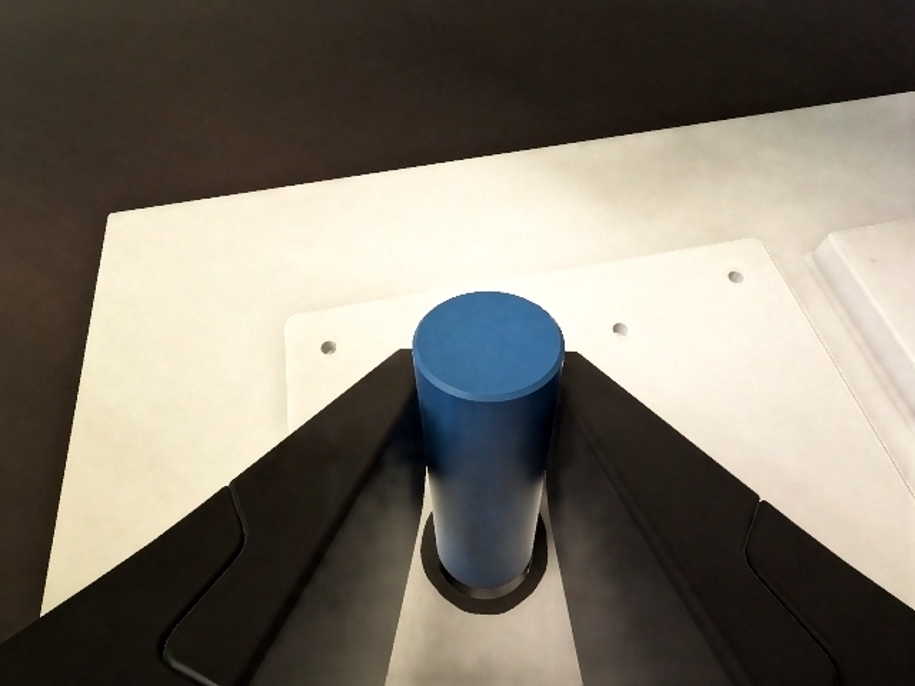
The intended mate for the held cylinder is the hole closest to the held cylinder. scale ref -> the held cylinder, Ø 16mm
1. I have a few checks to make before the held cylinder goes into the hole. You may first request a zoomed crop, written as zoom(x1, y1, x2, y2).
zoom(280, 236, 730, 686)
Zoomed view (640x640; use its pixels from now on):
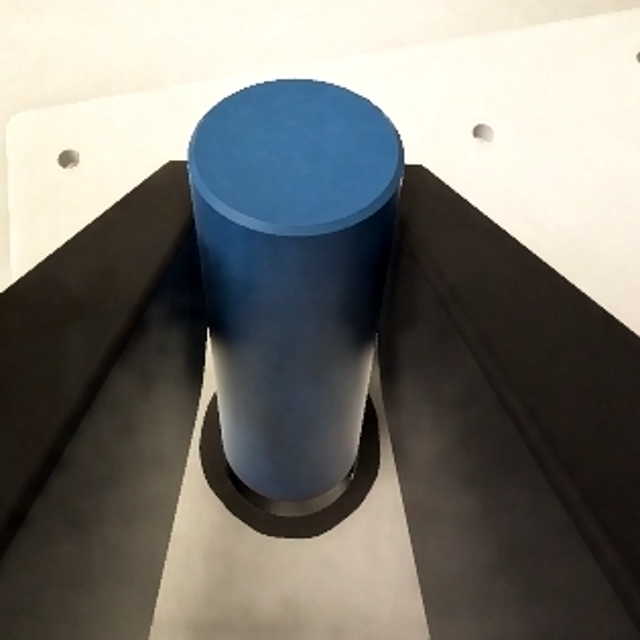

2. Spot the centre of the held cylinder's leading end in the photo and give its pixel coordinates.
(290, 433)

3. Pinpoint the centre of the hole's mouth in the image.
(289, 439)

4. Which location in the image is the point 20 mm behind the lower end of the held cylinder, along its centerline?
(291, 347)

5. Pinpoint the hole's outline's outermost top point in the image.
(288, 368)

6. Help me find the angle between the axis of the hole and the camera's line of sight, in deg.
10 degrees

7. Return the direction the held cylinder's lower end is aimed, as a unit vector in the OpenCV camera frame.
[0.03, 0.69, 0.72]

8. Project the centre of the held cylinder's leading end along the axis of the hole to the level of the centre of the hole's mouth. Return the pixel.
(289, 438)

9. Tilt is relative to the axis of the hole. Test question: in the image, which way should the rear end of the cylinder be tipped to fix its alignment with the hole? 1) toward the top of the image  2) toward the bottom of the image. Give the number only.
2

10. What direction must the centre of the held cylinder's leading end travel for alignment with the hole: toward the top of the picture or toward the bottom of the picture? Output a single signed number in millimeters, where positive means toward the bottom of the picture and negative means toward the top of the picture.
+0.1
